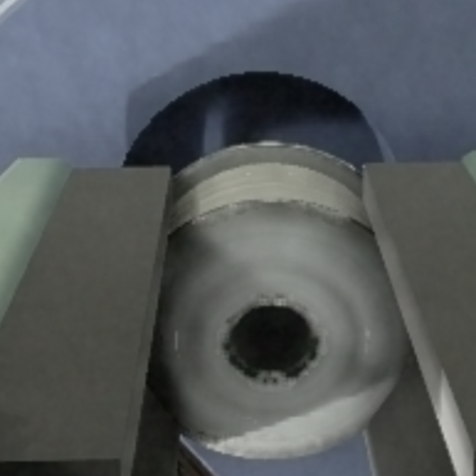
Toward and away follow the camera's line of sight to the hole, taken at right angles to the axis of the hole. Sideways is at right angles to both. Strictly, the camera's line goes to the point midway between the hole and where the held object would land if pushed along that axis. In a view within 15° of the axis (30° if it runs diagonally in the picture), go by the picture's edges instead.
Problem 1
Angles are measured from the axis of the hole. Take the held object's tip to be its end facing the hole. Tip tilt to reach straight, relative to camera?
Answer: 8.3° away from the camera.
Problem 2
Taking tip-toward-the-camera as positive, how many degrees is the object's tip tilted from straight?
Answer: 8.3 degrees
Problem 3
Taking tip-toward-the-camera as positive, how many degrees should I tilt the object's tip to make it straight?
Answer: -8.3 degrees
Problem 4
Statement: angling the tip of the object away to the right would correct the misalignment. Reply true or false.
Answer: false
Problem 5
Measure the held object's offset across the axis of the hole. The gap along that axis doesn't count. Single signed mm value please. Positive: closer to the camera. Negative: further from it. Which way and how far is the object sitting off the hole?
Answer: -1.7
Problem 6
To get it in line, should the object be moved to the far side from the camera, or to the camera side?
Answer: To the camera side, 1.7 mm.
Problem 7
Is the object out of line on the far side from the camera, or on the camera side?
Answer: On the far side from the camera, 1.7 mm.
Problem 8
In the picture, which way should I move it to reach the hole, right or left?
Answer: right
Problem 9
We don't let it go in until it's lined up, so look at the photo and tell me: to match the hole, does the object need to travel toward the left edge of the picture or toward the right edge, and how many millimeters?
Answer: Toward the right edge, 0.8 mm
